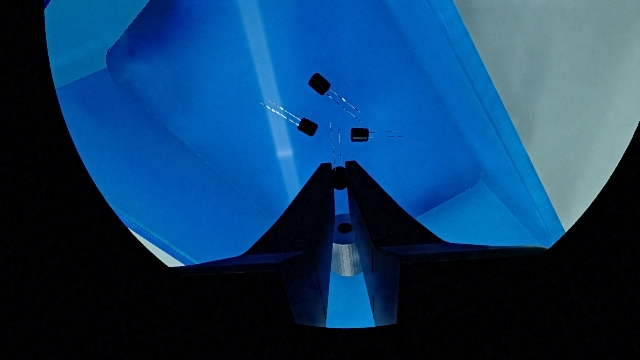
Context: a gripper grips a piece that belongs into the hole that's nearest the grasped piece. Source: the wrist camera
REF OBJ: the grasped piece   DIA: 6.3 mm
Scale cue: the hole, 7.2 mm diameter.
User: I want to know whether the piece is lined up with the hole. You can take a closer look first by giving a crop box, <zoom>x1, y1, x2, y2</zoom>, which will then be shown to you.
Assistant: <zoom>260, 120, 430, 290</zoom>
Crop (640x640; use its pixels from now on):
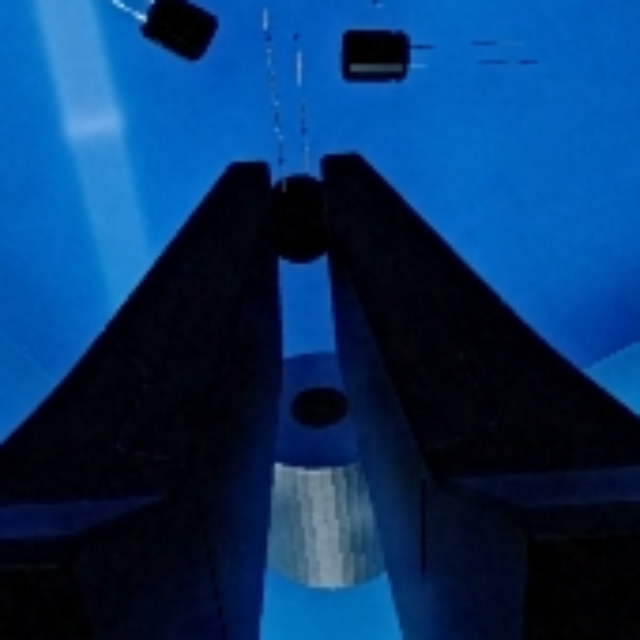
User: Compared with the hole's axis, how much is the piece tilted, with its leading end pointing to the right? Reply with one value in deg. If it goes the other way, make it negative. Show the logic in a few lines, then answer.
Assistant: Leading end at (303, 247)
20 mm back along its center line: (287, 89)
If it were straight, that would be at (285, 83)
The difference has a component of 1.8 px to the right
At about 10.1 px/mm, that's 1.8 / 10.1 = 0.2 mm
Its rear end leans asin(0.2 / 20) = 1° that way, so its leading end points to the left
Answer: -1
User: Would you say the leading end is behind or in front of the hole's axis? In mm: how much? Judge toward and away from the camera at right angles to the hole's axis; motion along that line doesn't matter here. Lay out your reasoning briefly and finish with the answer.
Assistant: Leading end at (303, 247), hole at (319, 406)
Gap along the axis ≈ 25.3 mm
Pushed straight in, it lands at (321, 419)
Its miss has a component of 12.4 px toward the viewer
Scale that way ≈ 5.64 px/mm
Offset = 12.4 / 5.64 = 2.2 mm
Answer: in front, 2.2 mm
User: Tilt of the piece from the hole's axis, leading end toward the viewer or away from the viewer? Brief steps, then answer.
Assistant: Leading end at (303, 247)
20 mm back along its center line: (287, 89)
If it were straight, that would be at (285, 83)
The difference has a component of 6.1 px toward the viewer
At about 4.52 px/mm, that's 6.1 / 4.52 = 1.3 mm
Its rear end leans asin(1.3 / 20) = 4° that way, so its leading end points away from the viewer
Answer: away
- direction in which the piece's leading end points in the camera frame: [0.12, 0.79, 0.60]
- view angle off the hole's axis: 48 degrees
